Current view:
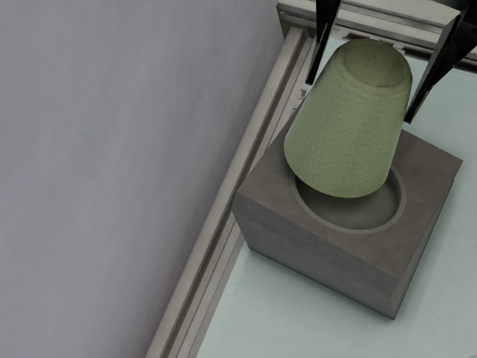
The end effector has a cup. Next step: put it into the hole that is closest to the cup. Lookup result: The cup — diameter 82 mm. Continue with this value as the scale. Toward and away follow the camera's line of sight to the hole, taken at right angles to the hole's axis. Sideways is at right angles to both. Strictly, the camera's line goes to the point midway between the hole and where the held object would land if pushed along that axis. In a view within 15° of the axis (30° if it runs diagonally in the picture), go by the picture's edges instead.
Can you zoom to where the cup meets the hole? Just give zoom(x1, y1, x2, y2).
zoom(227, 60, 477, 310)
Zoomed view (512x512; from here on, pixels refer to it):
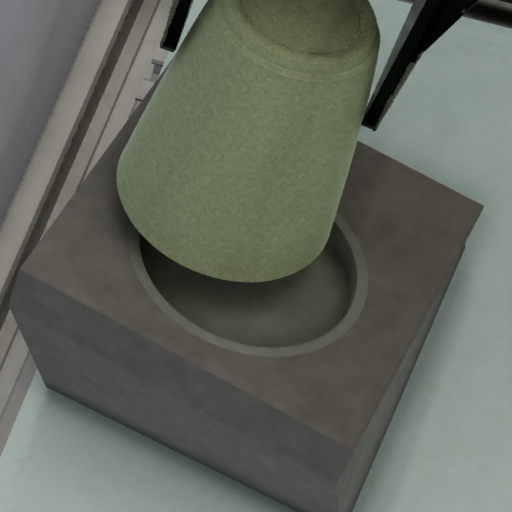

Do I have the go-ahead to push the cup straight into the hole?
No. Shift the cup 17 mm right and 12 mm toward the camera. Then guide it straight in.

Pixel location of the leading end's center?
(224, 196)

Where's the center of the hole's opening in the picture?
(248, 256)

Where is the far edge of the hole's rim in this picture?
(279, 181)

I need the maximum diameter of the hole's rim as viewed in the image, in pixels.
226 px

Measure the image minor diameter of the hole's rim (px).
165 px

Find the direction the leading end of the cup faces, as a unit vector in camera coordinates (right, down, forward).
[-0.20, 0.64, 0.74]

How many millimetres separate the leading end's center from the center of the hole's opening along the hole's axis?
12 mm

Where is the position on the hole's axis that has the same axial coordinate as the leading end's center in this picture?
(257, 235)

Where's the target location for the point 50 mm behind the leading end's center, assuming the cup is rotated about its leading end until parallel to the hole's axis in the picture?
(261, 105)

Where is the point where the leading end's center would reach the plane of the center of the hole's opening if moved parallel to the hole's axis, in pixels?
(215, 217)
